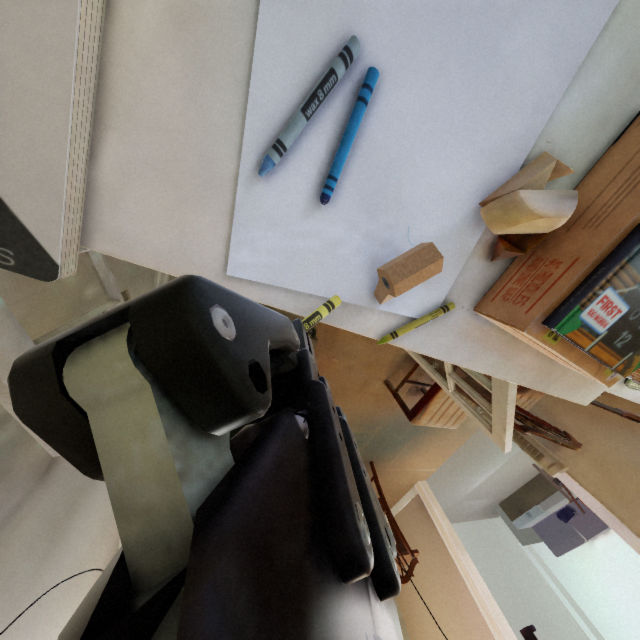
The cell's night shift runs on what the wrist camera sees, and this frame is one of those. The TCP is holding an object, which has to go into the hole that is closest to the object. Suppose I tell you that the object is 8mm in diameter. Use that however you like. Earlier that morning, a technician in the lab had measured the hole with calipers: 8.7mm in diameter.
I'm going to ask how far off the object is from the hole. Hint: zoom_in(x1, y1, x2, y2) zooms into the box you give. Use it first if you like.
zoom_in(270, 230, 410, 370)
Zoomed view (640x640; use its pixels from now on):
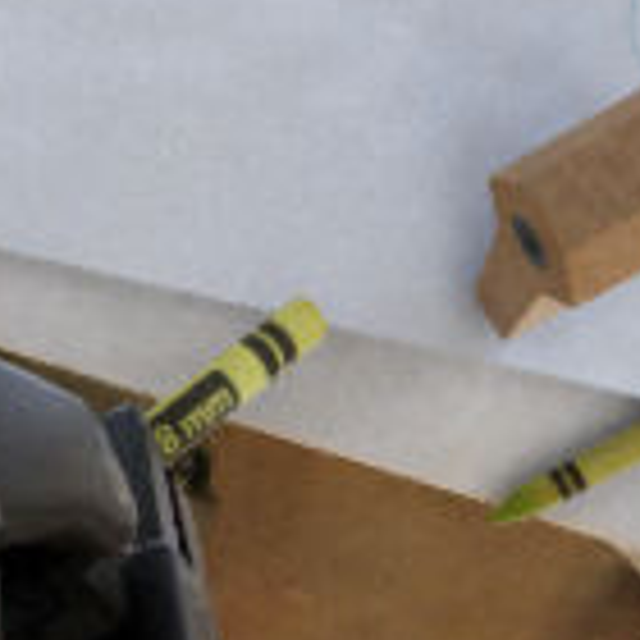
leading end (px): (309, 317)
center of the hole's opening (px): (529, 242)
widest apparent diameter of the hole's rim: 54 px
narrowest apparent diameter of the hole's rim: 17 px
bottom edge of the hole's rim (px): (542, 266)
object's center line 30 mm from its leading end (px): (173, 426)
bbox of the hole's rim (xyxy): [514, 218, 544, 266]
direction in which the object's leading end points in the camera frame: [0.71, -0.58, 0.39]
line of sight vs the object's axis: 60°
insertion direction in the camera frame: [0.87, -0.49, -0.06]
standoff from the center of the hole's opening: 36.2 mm
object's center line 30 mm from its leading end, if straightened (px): (150, 408)
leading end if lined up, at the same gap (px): (331, 355)

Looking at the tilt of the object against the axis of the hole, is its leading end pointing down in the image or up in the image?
up

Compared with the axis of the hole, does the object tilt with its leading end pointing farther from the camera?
yes

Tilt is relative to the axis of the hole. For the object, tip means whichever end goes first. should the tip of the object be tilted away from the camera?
no
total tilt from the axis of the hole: 28°
